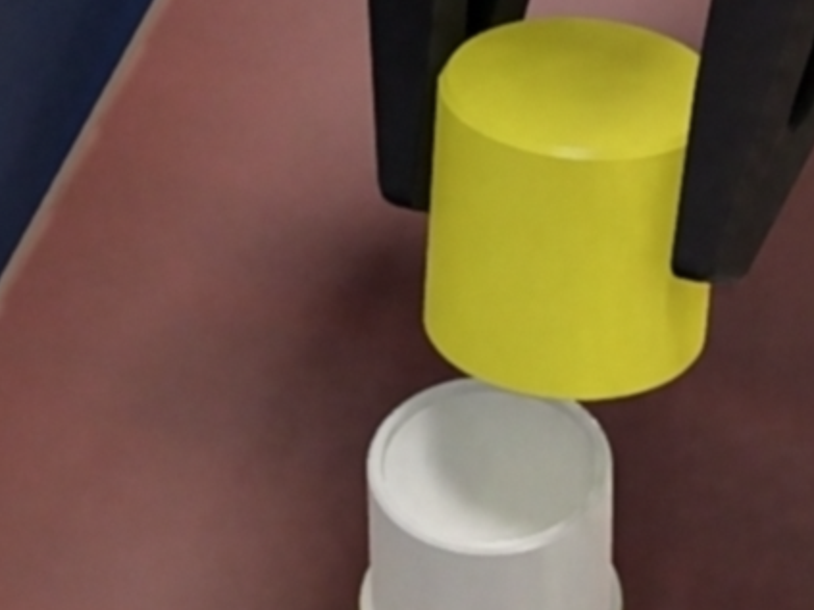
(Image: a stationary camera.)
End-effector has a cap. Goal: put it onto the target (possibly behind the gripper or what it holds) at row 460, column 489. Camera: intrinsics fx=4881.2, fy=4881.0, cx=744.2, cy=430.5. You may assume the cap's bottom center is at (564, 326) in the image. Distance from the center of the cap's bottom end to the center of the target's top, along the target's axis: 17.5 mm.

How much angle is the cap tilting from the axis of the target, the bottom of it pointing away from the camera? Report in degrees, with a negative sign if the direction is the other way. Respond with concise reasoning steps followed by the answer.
If it were straight, the cap would be seen about 45° from end-on
It's seen about 59° from end-on
Its tail end leans 59 - 45 = 14° away from the camera, so its bottom points towards the camera
Answer: -14

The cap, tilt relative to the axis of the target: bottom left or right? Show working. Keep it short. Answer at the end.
Bottom at (564, 326)
20 mm back along its center line: (579, 130)
If it were straight, that would be at (566, 163)
The difference has a component of 14.1 px right
At about 11.53 px/mm, that's 14.1 / 11.53 = 1.2 mm
Its tail end leans asin(1.2 / 20) = 3° that way, so its bottom points left
Answer: Left

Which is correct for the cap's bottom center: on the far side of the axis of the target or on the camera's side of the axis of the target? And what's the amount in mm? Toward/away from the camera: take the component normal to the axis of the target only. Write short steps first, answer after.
Bottom at (564, 326), target at (489, 460)
Gap along the axis ≈ 17.5 mm
Pushed straight on, it lands at (563, 460)
Its miss has a component of 1.0 px away from the camera
Scale that way ≈ 7.93 px/mm
Offset = 1.0 / 7.93 = 0.1 mm
Answer: 0.1 mm to the far side
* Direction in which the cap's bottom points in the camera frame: [-0.09, 0.84, 0.53]
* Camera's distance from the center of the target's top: 44.9 cm
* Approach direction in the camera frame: [-0.03, 0.69, 0.72]
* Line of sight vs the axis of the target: 43°
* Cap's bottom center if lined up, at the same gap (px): (489, 326)
